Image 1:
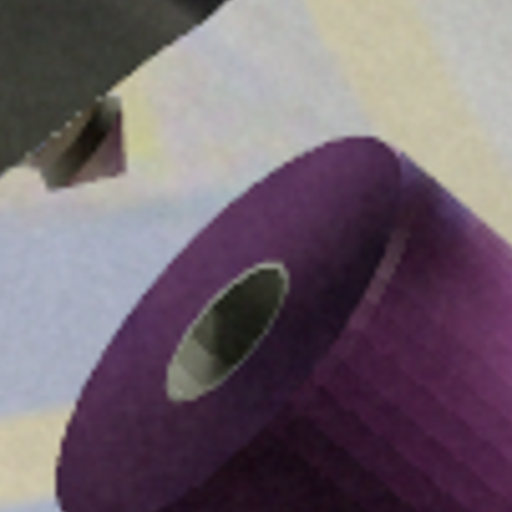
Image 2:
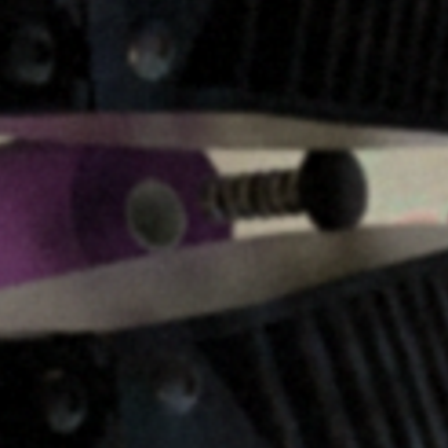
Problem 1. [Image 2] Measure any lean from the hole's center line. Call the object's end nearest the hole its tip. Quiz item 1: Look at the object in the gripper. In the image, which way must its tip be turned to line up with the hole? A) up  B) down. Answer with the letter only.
B

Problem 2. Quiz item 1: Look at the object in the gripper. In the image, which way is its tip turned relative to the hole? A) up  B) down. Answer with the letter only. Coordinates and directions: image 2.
A

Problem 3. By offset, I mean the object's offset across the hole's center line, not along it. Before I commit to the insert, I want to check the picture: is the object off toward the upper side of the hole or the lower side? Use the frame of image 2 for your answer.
It's off toward the upper side in the picture.

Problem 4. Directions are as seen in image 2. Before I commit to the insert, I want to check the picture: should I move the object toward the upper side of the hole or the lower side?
Move it toward the lower side in the picture.

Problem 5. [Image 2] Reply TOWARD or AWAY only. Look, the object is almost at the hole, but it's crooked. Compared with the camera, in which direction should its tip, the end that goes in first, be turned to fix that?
AWAY

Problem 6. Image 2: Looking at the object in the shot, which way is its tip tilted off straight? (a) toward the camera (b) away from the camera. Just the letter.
a

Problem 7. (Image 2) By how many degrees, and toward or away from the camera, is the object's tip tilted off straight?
6 degrees, toward the camera.

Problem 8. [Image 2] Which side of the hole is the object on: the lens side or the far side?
the lens side

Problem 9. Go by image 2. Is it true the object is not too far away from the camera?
Yes
